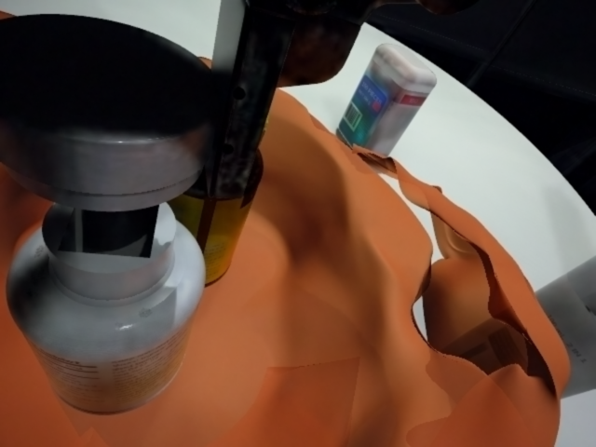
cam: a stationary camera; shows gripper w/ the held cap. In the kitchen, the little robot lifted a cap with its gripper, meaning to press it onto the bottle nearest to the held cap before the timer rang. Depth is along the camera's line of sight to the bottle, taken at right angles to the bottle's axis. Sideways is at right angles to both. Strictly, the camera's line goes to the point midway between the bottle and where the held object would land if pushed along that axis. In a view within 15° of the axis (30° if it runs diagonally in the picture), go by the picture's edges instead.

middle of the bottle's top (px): (114, 223)
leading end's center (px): (113, 145)
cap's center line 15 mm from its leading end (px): (108, 76)
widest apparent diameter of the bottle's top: 135 px
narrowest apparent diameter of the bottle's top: 92 px
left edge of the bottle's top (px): (41, 226)
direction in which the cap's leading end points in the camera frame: [-0.32, 0.63, 0.70]
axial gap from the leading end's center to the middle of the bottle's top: 30.5 mm
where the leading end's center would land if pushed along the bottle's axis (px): (118, 235)
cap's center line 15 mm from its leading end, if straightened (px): (109, 77)
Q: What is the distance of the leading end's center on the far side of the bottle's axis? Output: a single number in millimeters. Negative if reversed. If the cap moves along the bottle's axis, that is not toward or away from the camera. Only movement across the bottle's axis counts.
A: -4.2
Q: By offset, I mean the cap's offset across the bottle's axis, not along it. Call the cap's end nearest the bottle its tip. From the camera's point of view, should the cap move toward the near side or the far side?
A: Toward the far side.
